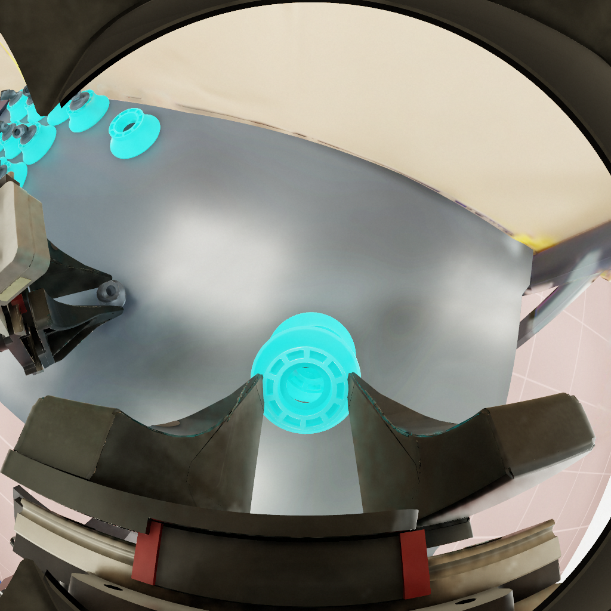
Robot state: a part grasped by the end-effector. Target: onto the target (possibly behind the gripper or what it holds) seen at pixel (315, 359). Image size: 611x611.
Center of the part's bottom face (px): (305, 381)
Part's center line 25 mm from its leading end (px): (304, 389)
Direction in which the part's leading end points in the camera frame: [0.02, 0.09, 1.00]
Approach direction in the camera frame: [-0.08, 0.12, 0.99]
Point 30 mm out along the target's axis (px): (322, 363)
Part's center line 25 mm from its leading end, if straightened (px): (309, 387)
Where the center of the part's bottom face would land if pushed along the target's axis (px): (304, 378)
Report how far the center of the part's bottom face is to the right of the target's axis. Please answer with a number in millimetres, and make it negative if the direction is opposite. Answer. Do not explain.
-7.1
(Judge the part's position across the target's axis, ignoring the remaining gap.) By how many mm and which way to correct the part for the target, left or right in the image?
7.1 mm right
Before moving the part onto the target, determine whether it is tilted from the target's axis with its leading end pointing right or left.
Right
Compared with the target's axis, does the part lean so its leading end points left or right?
Right
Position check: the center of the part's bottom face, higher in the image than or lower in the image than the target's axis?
Lower
